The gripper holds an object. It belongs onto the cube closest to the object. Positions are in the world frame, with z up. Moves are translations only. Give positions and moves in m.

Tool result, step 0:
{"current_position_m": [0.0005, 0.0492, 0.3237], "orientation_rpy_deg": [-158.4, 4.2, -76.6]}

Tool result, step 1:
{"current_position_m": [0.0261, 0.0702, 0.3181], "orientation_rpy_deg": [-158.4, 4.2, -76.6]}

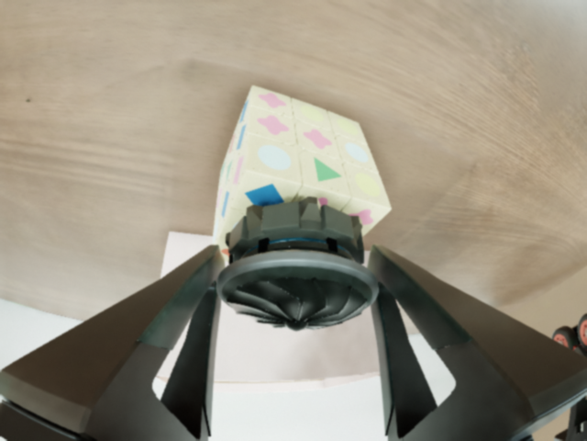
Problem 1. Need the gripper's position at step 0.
[0.0005, 0.0492, 0.3237]
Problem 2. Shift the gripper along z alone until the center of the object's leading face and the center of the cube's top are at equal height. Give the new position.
[0.0261, 0.0702, 0.3123]
